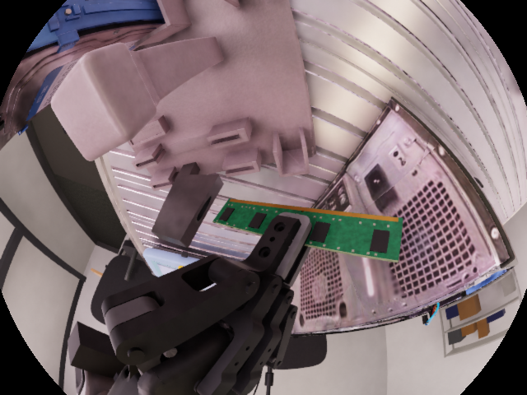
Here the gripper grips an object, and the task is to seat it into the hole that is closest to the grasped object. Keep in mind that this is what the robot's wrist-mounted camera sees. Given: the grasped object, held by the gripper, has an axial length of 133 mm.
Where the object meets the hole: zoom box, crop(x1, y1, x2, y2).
crop(140, 130, 280, 270)
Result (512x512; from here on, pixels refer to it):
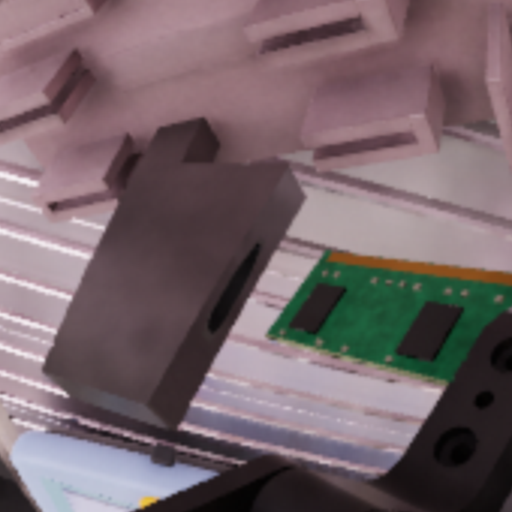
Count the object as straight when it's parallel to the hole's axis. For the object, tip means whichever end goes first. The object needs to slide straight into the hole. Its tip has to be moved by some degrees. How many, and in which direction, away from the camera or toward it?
15 degrees, toward the camera.
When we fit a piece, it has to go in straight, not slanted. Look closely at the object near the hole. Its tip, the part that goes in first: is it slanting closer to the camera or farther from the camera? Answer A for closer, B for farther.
B
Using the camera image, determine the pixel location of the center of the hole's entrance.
(235, 286)
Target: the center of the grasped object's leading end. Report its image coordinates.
(297, 293)
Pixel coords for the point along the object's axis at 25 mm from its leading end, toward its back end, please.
(374, 308)
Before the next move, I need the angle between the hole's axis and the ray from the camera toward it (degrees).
50
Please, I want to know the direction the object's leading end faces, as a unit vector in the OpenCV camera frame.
[-0.79, -0.08, 0.61]
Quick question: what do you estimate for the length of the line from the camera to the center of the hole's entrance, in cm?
17.8 cm
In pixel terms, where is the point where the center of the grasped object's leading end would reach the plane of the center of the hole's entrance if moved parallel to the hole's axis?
(229, 285)
